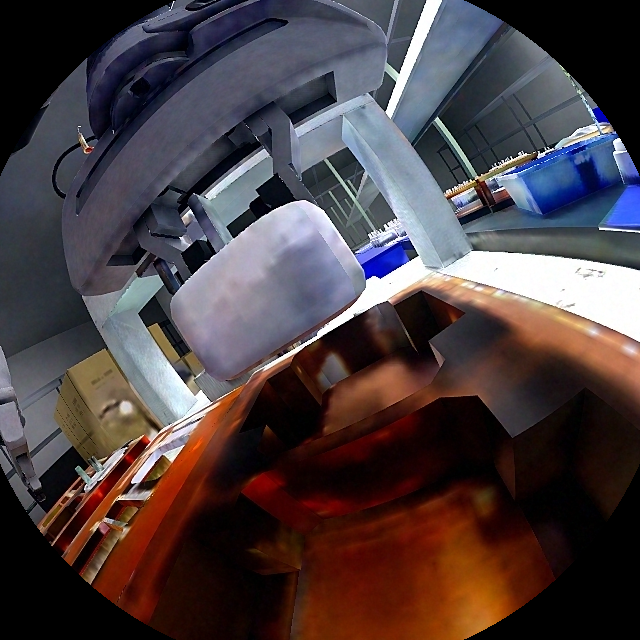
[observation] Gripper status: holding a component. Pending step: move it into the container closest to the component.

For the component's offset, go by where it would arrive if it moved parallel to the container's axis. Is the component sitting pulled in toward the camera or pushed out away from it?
Pushed out away from the camera, 2.3 mm.
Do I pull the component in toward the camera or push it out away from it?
Pull it in toward the camera, 2.3 mm.
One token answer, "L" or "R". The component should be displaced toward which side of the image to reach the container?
R
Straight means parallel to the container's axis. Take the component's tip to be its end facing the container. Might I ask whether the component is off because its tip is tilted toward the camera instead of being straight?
Yes
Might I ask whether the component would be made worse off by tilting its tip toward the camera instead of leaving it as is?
Yes
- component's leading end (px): (305, 321)
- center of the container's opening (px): (340, 357)
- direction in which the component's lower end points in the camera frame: [0.55, 0.83, 0.12]
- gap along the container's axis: 19.9 mm
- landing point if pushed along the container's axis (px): (332, 360)
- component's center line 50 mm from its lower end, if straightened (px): (235, 216)
